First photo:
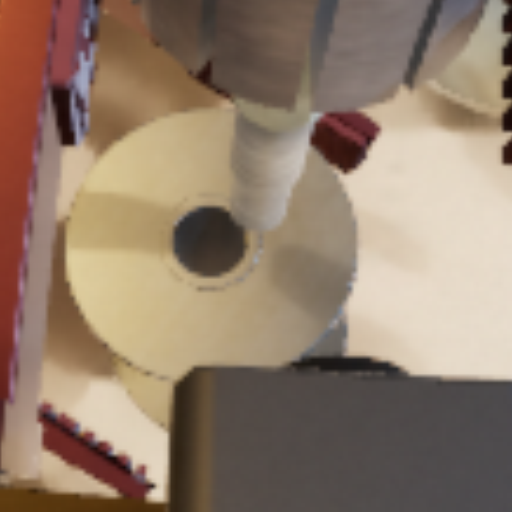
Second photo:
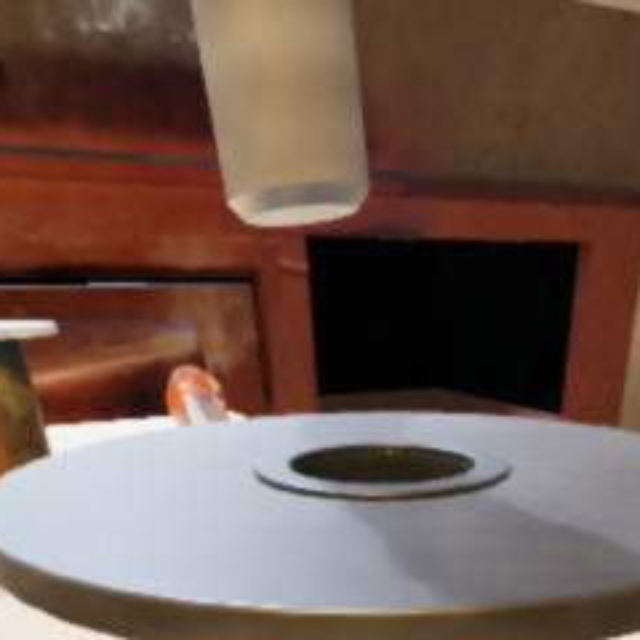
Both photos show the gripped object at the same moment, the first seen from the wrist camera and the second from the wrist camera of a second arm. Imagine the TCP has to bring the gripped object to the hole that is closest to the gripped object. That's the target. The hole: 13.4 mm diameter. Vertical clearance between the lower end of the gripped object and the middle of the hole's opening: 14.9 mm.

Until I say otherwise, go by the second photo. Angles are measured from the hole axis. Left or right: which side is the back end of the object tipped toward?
Left
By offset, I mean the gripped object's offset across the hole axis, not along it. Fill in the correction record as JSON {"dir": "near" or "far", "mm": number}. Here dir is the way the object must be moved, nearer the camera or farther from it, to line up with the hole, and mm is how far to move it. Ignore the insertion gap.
{"dir": "near", "mm": 7.7}
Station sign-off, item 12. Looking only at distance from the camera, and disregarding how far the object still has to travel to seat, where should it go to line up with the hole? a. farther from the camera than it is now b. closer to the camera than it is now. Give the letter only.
b
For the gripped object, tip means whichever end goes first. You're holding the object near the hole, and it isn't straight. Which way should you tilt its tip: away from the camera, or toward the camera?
away
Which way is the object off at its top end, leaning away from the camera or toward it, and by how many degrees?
Away from the camera, 4°
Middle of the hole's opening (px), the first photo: x=210, y=241
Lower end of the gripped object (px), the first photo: x=257, y=208
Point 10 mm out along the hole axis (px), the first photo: x=206, y=222
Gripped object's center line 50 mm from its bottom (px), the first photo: x=284, y=67
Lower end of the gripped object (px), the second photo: x=301, y=215
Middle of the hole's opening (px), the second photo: x=382, y=461
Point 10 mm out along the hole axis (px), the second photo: x=379, y=300
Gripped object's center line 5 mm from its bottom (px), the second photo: x=288, y=122
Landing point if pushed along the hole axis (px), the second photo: x=317, y=442
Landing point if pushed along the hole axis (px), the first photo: x=259, y=236
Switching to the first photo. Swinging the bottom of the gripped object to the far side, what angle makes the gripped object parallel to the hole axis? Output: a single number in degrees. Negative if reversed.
2
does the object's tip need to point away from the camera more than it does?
yes
